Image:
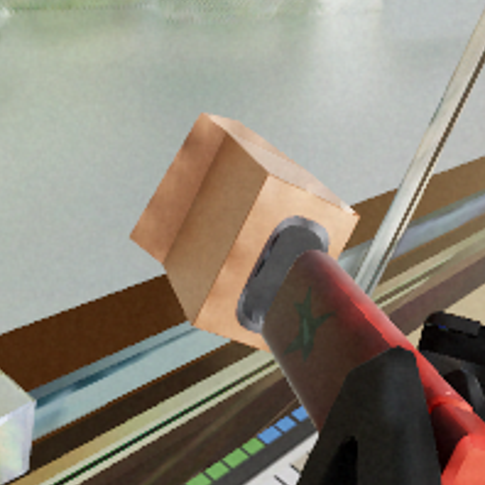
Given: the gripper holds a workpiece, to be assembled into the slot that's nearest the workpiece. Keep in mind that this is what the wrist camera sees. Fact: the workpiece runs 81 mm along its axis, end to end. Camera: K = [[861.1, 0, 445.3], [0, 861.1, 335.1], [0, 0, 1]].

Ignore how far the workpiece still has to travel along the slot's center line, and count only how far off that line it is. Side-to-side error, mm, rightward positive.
-2.4 mm
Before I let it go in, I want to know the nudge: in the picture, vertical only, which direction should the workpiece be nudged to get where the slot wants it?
Down
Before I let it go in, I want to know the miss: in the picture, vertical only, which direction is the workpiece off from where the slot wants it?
Up
